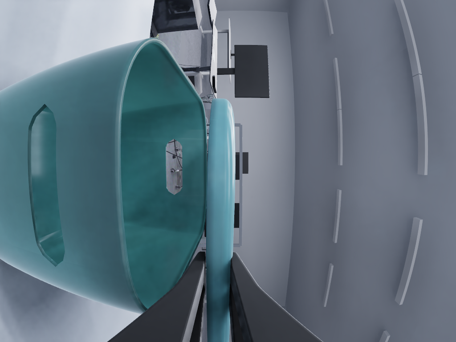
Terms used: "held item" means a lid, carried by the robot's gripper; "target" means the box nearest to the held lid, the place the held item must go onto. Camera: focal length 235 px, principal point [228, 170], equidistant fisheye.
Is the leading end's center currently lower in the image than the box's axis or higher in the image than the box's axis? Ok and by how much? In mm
lower, 36.1 mm
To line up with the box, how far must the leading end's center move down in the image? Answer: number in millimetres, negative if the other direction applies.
-36.1
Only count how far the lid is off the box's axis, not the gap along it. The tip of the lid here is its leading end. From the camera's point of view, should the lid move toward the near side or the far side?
Toward the near side.
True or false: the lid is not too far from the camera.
False
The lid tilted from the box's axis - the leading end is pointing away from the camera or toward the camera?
toward
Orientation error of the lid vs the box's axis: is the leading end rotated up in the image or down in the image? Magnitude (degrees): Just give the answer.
up, 1°
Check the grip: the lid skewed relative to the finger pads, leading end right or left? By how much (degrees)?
left, 90°
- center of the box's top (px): [188, 172]
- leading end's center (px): [212, 212]
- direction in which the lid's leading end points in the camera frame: [-1.00, -0.02, -0.04]
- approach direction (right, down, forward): [-1.00, 0.00, 0.04]
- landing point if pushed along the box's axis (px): [191, 211]
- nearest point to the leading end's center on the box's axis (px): [211, 172]
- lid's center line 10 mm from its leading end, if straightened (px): [223, 212]
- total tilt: 5°
